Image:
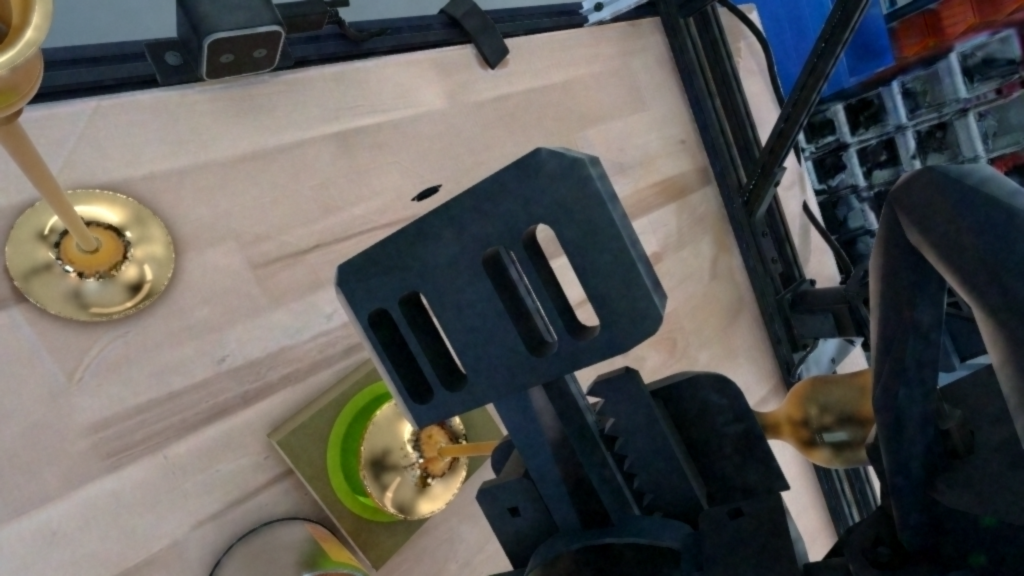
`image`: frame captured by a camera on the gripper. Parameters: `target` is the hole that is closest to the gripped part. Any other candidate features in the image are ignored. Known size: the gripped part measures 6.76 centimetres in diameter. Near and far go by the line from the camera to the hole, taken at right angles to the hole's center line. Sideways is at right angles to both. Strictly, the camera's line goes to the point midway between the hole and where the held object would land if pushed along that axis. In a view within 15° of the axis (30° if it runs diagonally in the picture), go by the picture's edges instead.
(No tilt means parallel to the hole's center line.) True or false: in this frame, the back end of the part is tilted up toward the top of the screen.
True
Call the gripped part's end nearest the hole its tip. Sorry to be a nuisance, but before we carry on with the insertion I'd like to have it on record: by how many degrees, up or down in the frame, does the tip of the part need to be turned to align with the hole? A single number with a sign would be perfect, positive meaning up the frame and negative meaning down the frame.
+12°
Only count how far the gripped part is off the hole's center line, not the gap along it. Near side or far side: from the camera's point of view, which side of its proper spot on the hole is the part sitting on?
Far side
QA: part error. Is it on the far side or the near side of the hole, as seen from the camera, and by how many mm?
Far side, 2 mm
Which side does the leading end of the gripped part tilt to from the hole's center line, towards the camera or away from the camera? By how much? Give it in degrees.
towards, 2°
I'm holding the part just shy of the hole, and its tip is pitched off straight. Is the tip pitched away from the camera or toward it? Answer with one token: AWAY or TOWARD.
TOWARD
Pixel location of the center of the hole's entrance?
(398, 447)
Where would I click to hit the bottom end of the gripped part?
(415, 453)
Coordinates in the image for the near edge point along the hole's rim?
(346, 427)
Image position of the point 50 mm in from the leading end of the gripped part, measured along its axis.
(465, 449)
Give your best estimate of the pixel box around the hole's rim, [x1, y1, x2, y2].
[339, 389, 450, 508]
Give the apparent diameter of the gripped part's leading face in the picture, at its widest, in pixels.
126 px
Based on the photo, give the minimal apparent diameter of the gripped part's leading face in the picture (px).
106 px
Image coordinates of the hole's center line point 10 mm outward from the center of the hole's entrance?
(404, 450)
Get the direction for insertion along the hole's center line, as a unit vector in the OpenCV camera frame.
[-0.54, 0.11, 0.83]
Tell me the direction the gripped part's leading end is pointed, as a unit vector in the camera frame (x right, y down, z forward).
[-0.63, 0.27, 0.73]
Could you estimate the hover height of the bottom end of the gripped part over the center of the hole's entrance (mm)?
22 mm
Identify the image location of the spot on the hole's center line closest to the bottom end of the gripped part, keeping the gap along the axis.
(412, 453)
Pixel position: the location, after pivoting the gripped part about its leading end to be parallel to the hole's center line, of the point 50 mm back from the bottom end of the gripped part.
(455, 469)
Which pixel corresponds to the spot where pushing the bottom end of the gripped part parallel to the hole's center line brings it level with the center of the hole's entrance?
(400, 448)
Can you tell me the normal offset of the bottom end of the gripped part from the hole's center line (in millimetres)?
2 mm
